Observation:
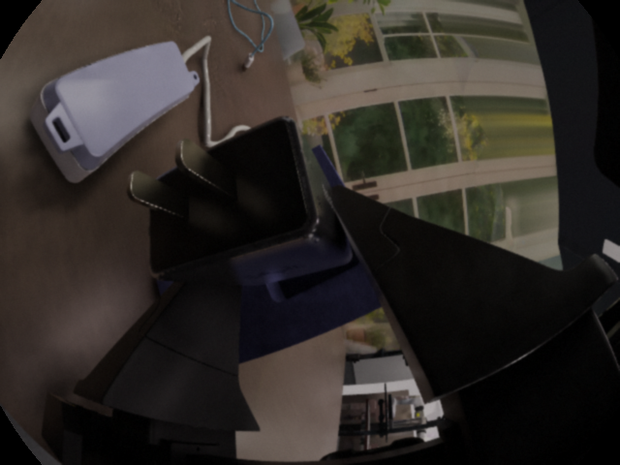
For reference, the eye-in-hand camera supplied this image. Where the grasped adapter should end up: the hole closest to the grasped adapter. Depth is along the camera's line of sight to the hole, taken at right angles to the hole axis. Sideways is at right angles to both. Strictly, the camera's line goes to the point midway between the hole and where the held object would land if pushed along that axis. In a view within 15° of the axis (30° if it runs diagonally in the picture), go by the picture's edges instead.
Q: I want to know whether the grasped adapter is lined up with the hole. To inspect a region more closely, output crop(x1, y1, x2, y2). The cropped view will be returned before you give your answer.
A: crop(80, 90, 430, 440)
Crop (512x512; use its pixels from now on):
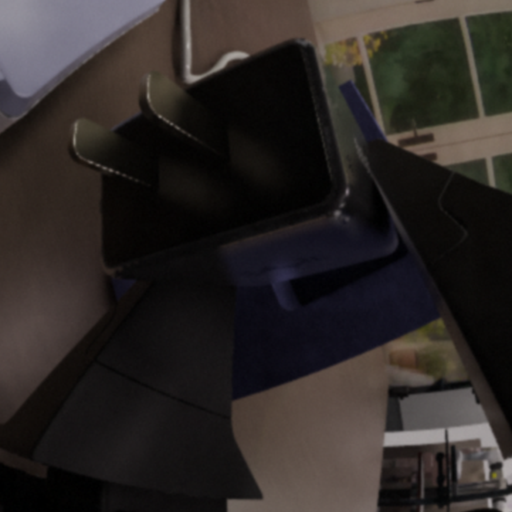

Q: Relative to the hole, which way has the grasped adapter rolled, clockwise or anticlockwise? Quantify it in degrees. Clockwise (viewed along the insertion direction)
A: clockwise, 12 deg

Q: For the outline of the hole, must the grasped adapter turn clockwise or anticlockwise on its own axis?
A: anticlockwise

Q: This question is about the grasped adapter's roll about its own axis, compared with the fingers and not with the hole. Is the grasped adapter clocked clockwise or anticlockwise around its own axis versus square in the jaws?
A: clockwise

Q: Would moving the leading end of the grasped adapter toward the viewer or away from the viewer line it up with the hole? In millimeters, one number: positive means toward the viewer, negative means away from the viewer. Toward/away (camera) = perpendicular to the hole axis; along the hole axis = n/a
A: 2.4

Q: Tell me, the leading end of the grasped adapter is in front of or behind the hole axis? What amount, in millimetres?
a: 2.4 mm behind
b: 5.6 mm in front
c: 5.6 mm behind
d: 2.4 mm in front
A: a

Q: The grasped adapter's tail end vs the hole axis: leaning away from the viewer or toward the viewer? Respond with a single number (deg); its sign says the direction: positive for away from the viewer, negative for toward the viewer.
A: 1

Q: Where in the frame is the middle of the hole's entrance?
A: (327, 242)

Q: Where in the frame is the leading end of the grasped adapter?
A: (311, 222)

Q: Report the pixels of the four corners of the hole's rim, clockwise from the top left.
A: (251, 232), (371, 168), (414, 251), (284, 314)

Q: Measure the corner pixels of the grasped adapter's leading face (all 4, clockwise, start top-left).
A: (237, 197), (375, 153), (401, 252), (251, 288)

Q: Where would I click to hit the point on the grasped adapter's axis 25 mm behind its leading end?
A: (270, 201)

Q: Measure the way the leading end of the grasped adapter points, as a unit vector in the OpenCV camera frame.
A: [0.27, 0.21, 0.94]

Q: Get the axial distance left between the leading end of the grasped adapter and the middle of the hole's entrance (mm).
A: 12.6 mm

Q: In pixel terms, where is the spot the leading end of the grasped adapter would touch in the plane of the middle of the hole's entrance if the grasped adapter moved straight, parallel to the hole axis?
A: (324, 229)

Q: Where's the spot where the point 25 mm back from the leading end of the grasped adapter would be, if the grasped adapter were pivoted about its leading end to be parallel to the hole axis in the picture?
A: (273, 202)
